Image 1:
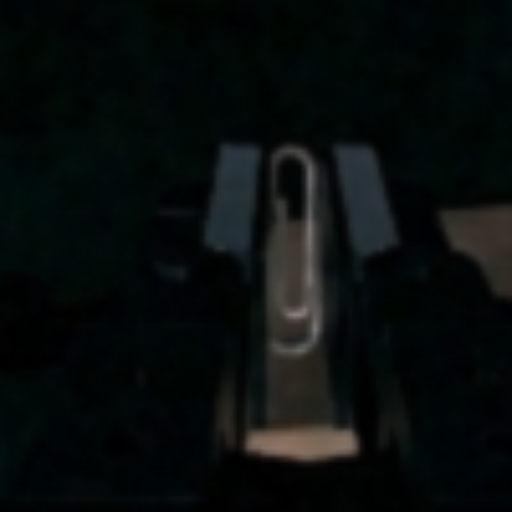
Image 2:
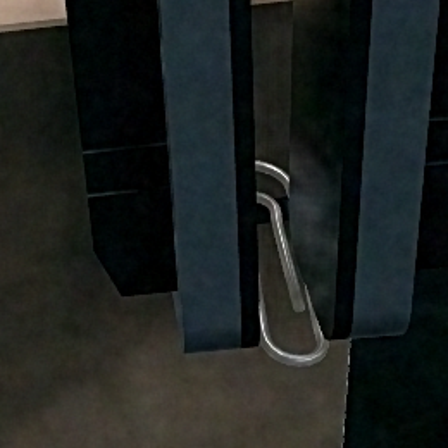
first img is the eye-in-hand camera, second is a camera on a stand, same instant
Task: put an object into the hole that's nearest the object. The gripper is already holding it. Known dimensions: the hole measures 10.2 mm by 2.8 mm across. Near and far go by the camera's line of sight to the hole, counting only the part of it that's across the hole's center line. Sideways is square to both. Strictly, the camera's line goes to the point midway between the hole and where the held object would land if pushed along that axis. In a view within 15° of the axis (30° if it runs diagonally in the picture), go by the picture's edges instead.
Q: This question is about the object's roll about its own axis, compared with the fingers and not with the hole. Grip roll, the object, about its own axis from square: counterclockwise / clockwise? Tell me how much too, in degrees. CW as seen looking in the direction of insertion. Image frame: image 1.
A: 11 degrees clockwise
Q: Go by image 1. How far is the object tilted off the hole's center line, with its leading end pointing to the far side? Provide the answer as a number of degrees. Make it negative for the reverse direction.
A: -10
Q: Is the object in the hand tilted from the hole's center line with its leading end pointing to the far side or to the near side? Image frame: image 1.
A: Near side
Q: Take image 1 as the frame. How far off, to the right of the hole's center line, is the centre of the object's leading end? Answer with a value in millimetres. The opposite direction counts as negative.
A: -0.9
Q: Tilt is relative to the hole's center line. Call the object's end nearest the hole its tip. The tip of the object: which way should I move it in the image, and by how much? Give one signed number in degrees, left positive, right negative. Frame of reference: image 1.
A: -7°
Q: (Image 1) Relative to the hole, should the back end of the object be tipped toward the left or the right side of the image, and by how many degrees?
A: Toward the left side, 7 degrees
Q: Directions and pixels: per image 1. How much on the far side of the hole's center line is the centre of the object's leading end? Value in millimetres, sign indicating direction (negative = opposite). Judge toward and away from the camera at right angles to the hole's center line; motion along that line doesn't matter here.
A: -7.3
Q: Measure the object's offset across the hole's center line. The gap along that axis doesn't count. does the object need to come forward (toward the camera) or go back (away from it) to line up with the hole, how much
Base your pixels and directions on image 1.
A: back, 7.3 mm
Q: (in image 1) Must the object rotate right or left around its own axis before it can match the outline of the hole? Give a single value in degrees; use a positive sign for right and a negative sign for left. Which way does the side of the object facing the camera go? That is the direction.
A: 9
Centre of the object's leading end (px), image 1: (289, 354)
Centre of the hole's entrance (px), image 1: (294, 340)
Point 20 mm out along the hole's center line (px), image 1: (282, 211)
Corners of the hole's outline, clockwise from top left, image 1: (259, 338), (329, 333), (330, 341), (259, 347)
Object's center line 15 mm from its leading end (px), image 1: (293, 249)
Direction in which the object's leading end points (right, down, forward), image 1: [-0.03, 0.98, 0.17]
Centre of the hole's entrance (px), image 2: (244, 214)
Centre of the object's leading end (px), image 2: (252, 162)
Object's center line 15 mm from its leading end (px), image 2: (271, 257)
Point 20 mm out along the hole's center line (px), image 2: (292, 317)
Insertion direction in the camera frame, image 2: [-0.12, -0.54, 0.83]
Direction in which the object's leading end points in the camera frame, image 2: [-0.02, -0.69, 0.72]
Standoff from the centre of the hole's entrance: 1.4 mm
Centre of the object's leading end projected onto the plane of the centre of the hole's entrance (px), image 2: (249, 155)
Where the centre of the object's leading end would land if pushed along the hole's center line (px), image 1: (290, 364)
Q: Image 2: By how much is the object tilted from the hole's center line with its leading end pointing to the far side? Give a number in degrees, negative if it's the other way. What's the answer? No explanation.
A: -7
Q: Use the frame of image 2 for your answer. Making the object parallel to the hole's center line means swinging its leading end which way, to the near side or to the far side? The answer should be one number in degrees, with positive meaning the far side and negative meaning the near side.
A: 7
